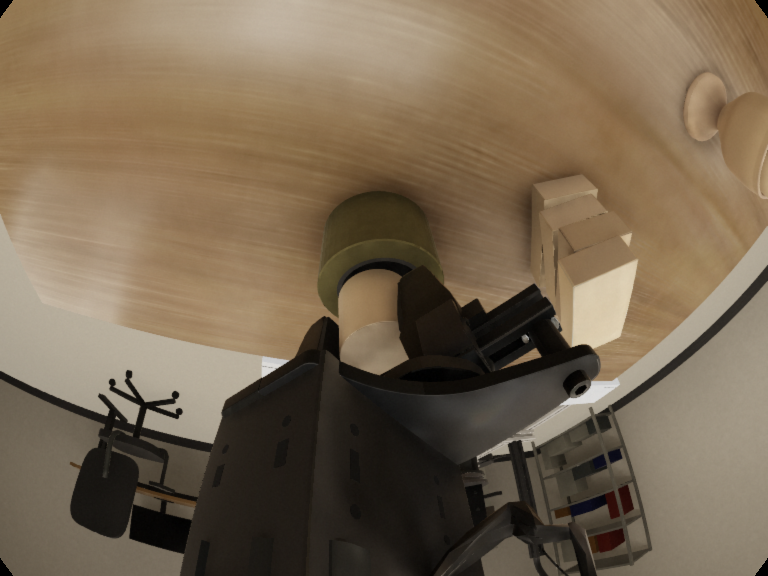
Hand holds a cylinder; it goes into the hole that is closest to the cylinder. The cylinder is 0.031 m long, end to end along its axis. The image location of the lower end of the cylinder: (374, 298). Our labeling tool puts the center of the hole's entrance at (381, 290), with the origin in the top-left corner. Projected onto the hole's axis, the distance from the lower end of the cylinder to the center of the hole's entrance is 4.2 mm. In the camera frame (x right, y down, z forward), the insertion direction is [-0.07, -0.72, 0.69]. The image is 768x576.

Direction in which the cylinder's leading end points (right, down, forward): [-0.12, -0.57, 0.82]
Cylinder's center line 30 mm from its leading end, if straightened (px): (378, 364)
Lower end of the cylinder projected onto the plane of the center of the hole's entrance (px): (374, 290)

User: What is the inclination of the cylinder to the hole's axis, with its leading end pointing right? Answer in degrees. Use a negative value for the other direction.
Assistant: -3

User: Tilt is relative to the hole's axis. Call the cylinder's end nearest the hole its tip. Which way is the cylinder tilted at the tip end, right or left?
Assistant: Left

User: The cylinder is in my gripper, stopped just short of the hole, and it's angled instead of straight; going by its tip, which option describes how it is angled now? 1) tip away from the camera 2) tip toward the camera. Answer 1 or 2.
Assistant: 1

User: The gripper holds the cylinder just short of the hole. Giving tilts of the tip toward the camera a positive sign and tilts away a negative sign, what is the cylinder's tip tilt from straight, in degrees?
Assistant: -12°
